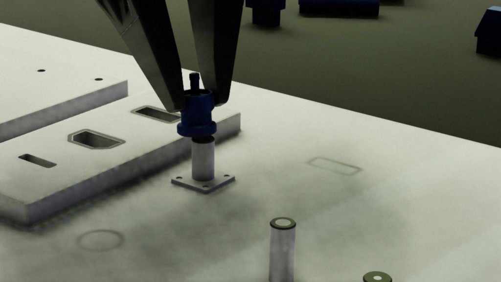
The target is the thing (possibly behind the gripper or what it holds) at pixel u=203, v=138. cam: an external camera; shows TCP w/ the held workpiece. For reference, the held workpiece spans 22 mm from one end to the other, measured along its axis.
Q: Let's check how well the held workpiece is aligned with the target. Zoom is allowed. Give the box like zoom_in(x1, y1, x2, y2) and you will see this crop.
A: zoom_in(140, 50, 250, 160)
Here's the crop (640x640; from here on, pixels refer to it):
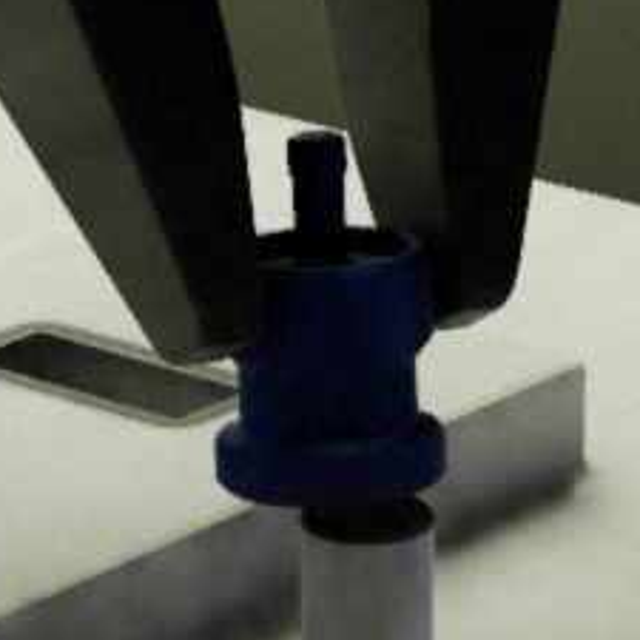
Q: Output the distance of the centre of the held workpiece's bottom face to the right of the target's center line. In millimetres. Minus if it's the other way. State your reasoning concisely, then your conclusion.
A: Leading end at [332, 478], target at [367, 511]
Gap along the axis ≈ 1.4 mm
Pushed straight on, it lands at [332, 500]
Its miss has a component of 35.0 px left
Scale that way ≈ 16.1 px/mm
Offset = 35.0 / 16.1 = 2.2 mm
Answer: -2.2
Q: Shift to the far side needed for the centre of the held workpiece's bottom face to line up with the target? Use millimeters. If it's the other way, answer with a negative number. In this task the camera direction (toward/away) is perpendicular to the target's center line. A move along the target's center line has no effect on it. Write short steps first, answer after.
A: Leading end at [332, 478], target at [367, 511]
Gap along the axis ≈ 1.4 mm
Pushed straight on, it lands at [332, 500]
Its miss has a component of 11.3 px to the far side
Scale that way ≈ 5.84 px/mm
Offset = 11.3 / 5.84 = 1.9 mm
Answer: -1.9
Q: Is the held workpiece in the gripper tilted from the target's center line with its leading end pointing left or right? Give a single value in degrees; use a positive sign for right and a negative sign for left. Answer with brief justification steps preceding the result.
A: Leading end at [332, 478]
20 mm back along its center line: [317, 164]
If it were straight, that would be at [331, 172]
The difference has a component of 13.8 px left
At about 16.38 px/mm, that's 13.8 / 16.38 = 0.8 mm
Its rear end leans asin(0.8 / 20) = 2° that way, so its leading end points right
Answer: 2
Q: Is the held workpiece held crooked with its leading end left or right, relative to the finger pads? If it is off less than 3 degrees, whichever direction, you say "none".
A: none
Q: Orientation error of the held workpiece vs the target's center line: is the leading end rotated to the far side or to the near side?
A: Near side
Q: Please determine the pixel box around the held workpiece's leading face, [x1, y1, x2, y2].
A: [216, 448, 447, 510]
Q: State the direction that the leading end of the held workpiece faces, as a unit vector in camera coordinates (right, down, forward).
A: [0.03, 0.96, 0.27]
